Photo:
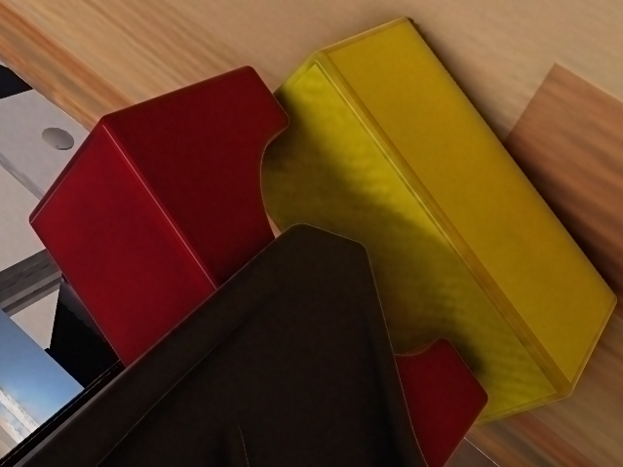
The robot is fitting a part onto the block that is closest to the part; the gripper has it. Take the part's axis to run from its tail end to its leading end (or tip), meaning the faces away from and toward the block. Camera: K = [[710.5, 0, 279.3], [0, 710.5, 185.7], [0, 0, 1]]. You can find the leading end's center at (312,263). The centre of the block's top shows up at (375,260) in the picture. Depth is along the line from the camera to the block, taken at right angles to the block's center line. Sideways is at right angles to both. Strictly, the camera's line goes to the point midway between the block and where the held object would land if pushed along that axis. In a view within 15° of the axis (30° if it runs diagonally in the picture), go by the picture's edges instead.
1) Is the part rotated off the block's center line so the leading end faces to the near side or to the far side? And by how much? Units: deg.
0.5 deg to the near side

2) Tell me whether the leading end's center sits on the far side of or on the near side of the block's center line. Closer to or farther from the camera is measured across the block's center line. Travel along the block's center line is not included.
far side

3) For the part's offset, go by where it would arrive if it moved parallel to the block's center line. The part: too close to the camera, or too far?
Too far

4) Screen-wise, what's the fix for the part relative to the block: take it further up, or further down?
Take it further down on the screen.

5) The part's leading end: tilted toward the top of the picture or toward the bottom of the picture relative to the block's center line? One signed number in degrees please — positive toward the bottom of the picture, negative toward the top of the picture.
0.9
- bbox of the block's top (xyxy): [214, 46, 576, 446]
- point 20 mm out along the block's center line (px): (302,324)
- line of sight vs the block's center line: 40.2 deg
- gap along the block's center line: 1.6 mm
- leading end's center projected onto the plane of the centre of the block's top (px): (317,259)
